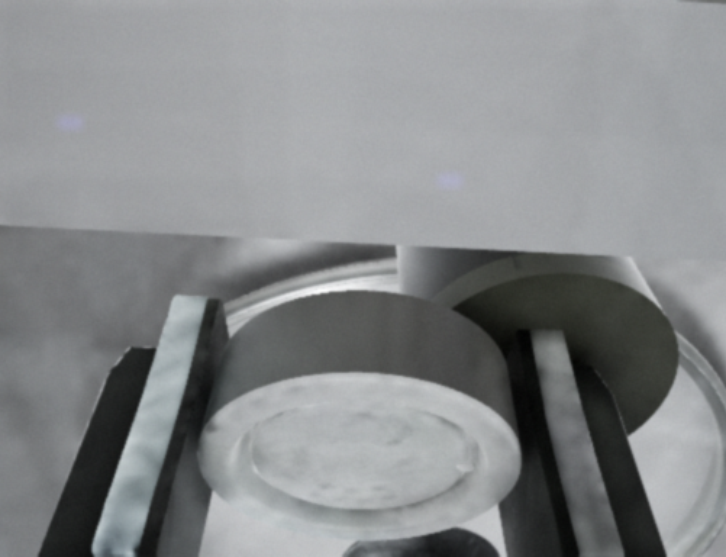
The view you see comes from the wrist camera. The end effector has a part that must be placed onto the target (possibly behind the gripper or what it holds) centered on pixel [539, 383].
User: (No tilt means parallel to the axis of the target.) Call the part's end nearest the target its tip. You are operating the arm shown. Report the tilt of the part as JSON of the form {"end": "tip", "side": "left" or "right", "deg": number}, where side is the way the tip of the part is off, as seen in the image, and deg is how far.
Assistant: {"end": "tip", "side": "right", "deg": 3}
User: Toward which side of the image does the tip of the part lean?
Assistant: Right
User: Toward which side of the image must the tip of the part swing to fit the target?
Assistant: Left
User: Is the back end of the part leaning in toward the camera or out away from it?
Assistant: away
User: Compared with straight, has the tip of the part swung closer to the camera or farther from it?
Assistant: closer
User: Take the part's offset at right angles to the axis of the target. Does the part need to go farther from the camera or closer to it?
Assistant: Farther from the camera, by 8.1 mm.
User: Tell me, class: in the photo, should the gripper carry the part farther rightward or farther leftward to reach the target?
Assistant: It should carry it farther rightward.
